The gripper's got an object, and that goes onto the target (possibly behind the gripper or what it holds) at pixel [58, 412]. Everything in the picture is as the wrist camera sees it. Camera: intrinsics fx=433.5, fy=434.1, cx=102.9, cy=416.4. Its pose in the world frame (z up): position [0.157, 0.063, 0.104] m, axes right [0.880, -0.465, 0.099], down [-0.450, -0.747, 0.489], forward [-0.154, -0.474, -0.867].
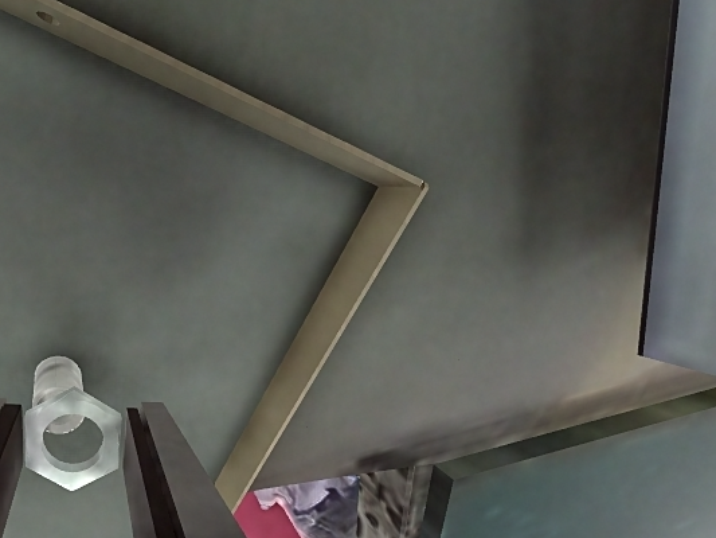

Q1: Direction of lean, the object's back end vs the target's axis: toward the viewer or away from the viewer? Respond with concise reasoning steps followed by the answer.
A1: If it were straight, the object would be seen about 32° from end-on
It's seen about 22° from end-on
Its back end leans 32 - 22 = 10° toward the viewer, so its leading end points away from the viewer
Answer: Toward

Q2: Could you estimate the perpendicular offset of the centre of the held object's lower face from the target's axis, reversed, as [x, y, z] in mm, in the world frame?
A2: [-2.1, 1.5, 0.0]

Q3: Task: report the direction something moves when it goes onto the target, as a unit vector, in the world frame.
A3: [0.00, 0.00, -1.00]

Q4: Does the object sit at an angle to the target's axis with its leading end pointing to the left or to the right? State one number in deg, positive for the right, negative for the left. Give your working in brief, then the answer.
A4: Leading end at (73, 436)
10 mm back along its center line: (72, 459)
If it were straight, that would be at (75, 467)
The difference has a component of 3.0 px to the left
At about 6.01 px/mm, that's 3.0 / 6.01 = 0.5 mm
Its back end leans asin(0.5 / 10) = 3° that way, so its leading end points to the right
Answer: +3
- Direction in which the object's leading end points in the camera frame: [-0.05, -0.34, 0.94]
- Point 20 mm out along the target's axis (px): (59, 471)
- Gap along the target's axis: 8.9 mm
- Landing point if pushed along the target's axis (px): (71, 413)
